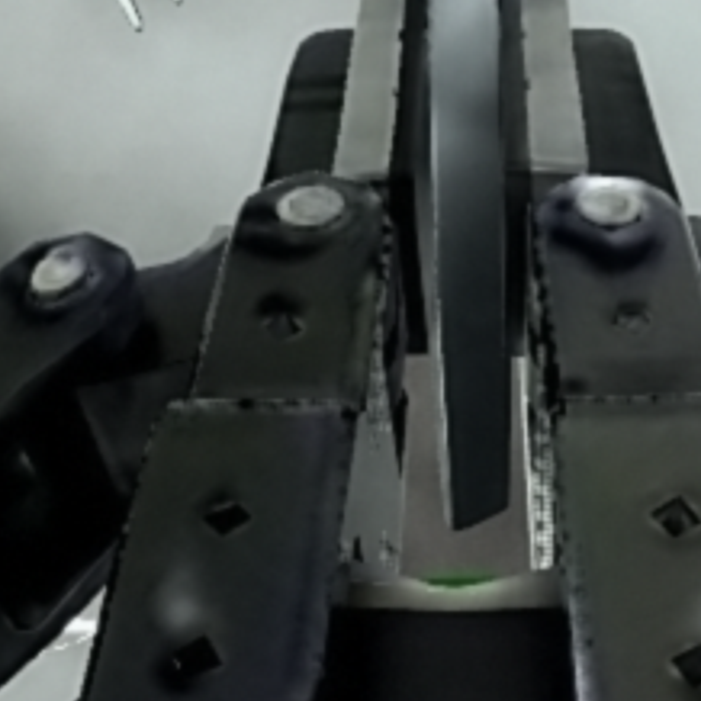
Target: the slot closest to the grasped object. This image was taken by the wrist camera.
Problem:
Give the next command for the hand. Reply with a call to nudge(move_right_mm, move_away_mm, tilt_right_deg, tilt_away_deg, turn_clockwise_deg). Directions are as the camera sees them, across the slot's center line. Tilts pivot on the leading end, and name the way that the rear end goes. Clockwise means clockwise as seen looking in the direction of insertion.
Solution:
nudge(-3.8, 0.3, 1, -5, 26)
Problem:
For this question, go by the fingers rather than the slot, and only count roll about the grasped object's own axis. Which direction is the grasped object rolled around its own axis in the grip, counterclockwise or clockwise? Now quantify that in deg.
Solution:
Counterclockwise, 28°
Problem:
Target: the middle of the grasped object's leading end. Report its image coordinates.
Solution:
(477, 515)
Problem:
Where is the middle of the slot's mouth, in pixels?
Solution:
(459, 590)
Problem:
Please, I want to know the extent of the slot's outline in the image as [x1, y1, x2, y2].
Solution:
[425, 578, 493, 603]
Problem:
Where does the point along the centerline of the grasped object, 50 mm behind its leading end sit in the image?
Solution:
(466, 295)
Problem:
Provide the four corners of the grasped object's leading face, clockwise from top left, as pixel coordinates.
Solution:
(443, 521), (501, 496), (510, 509), (452, 535)
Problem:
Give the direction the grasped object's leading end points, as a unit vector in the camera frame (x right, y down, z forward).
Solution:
[0.04, 0.69, 0.72]
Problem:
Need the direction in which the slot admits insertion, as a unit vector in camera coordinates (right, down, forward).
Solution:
[0.02, 0.63, 0.77]
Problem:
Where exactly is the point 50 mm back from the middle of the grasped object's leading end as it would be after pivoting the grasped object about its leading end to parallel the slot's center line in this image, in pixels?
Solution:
(472, 317)
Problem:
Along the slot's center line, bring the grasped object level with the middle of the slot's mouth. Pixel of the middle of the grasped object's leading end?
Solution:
(479, 591)
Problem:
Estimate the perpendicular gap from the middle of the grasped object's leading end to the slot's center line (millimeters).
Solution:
4 mm
